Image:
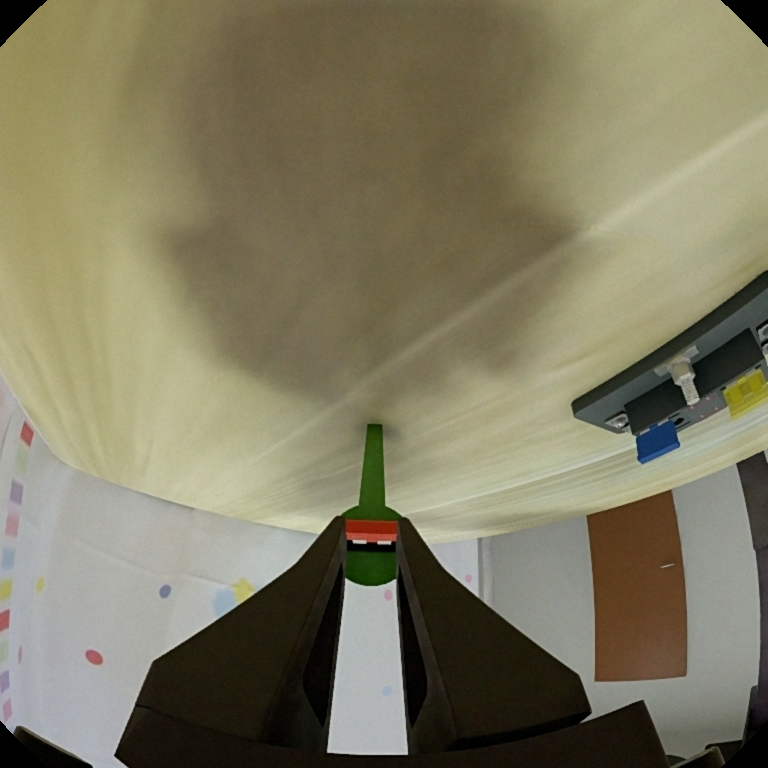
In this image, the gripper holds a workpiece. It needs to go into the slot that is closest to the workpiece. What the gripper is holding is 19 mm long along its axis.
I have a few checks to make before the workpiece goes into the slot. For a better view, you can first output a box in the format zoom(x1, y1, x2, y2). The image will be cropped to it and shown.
zoom(330, 480, 440, 590)
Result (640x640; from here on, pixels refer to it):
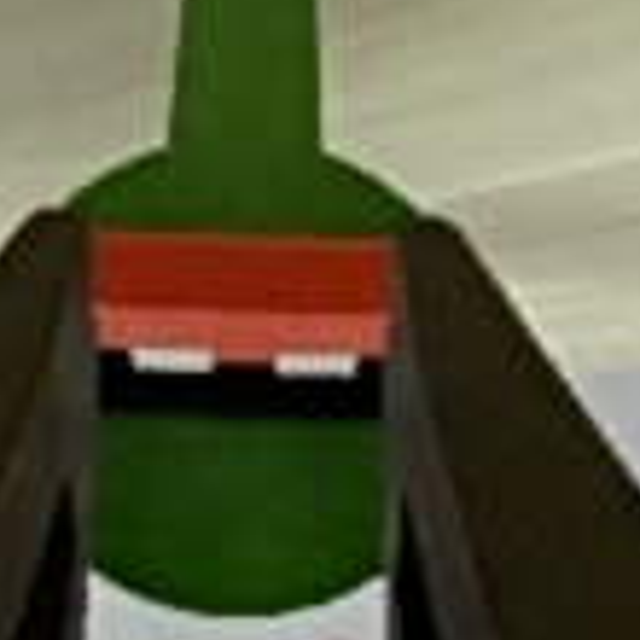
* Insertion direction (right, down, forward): [-0.03, 0.52, 0.85]
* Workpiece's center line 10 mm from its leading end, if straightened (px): [244, 351]
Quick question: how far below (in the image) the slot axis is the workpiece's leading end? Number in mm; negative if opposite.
0.2
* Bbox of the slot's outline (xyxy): [82, 324, 391, 420]
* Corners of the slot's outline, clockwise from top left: [86, 324], [391, 334], [390, 420], [82, 409]
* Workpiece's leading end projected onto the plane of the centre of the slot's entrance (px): [244, 377]
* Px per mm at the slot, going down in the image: 14.9
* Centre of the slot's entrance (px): [237, 373]
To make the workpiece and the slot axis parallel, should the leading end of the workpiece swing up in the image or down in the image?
Up
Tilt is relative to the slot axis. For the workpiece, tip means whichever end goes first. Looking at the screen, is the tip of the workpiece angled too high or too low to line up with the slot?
Too low
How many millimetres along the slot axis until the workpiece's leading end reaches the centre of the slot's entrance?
Unclear from nearly end-on: roughly 0 to 15 mm. A side view would settle it.
